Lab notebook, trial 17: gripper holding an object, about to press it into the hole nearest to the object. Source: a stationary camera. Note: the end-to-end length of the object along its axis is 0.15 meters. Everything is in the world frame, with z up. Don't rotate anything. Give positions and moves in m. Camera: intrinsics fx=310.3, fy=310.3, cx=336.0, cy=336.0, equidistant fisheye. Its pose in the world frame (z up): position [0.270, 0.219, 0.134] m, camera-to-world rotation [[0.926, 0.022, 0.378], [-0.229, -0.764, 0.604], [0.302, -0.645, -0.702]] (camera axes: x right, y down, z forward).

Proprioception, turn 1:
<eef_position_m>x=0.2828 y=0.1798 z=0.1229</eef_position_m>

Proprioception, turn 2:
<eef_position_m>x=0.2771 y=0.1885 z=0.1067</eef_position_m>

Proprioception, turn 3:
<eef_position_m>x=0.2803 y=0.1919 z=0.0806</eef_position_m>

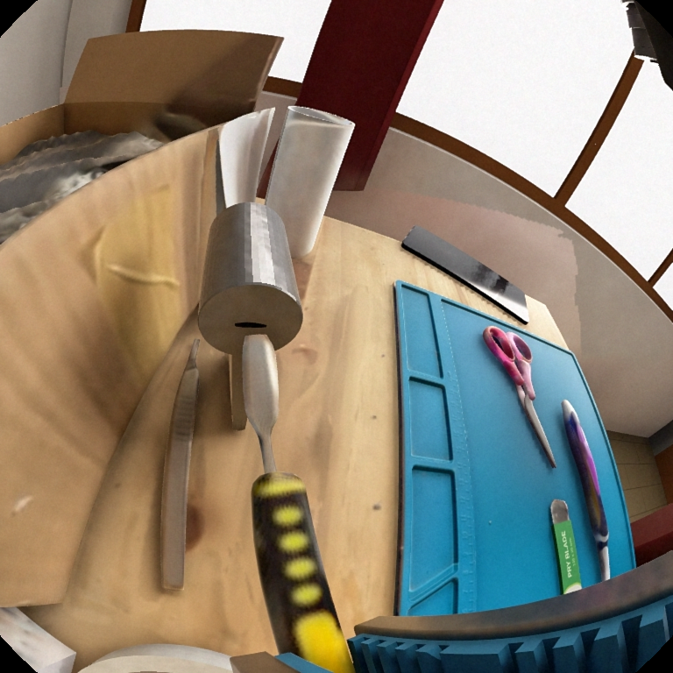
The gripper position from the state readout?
x=0.2803 y=0.1919 z=0.0806

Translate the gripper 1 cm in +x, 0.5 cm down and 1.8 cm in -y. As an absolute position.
x=0.2903 y=0.1739 z=0.0756

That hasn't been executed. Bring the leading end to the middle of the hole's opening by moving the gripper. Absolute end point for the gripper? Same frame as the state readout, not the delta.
x=0.2798 y=0.1999 z=0.0755
